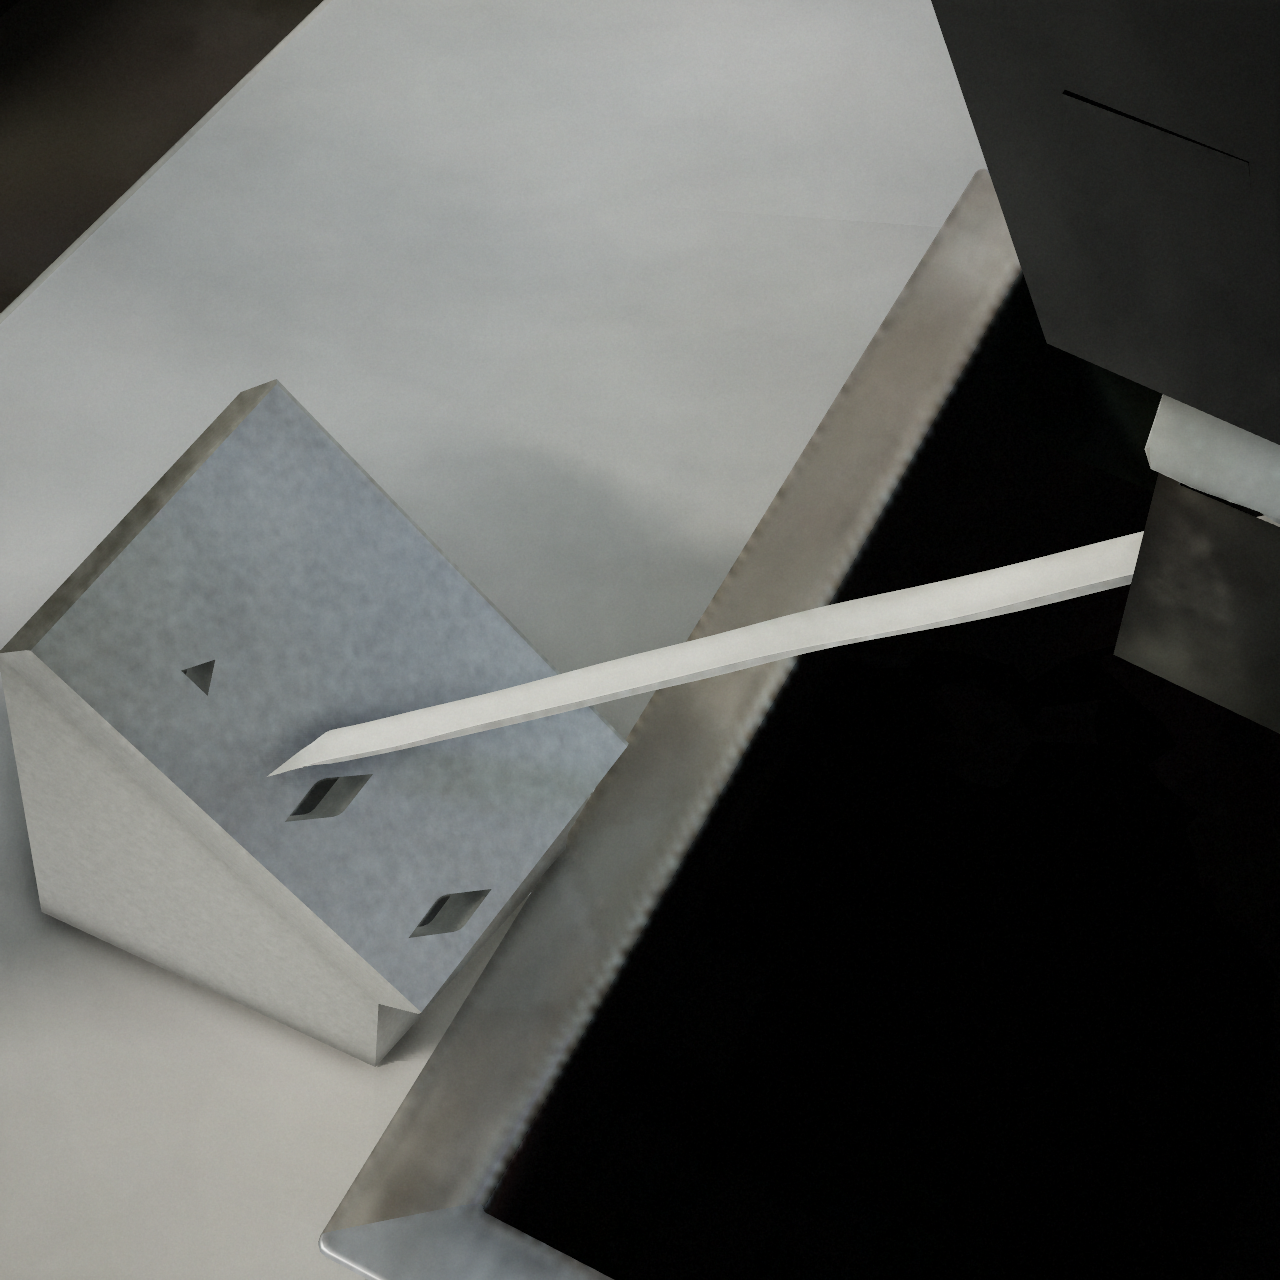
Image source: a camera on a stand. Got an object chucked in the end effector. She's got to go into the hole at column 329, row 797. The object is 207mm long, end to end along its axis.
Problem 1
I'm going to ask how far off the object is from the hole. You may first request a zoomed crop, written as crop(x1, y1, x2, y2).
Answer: crop(130, 500, 530, 900)
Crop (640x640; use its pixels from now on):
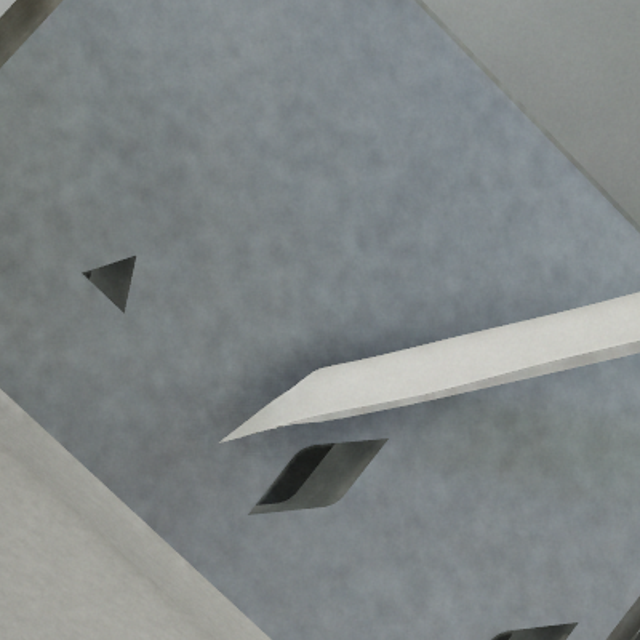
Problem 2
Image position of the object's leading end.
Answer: [271, 404]
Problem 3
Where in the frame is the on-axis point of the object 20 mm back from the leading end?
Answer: [406, 373]
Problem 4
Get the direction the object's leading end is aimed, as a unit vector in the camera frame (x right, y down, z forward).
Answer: [-0.66, 0.16, 0.73]
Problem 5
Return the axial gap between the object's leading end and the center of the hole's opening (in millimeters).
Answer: 7 mm
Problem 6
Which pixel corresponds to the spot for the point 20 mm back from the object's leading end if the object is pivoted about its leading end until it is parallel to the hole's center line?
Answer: [364, 406]
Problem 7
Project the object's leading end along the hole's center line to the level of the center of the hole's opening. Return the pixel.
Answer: [241, 404]
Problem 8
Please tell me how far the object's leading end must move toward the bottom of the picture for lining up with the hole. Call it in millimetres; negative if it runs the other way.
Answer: 6
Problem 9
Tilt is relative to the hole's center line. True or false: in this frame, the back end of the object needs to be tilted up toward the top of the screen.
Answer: False
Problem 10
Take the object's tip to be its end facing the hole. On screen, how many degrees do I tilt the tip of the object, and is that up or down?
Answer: 8°, up
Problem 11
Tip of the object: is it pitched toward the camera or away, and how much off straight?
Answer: Toward, 11°
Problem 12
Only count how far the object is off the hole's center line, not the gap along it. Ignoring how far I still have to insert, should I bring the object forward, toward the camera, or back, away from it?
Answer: I should bring it back.
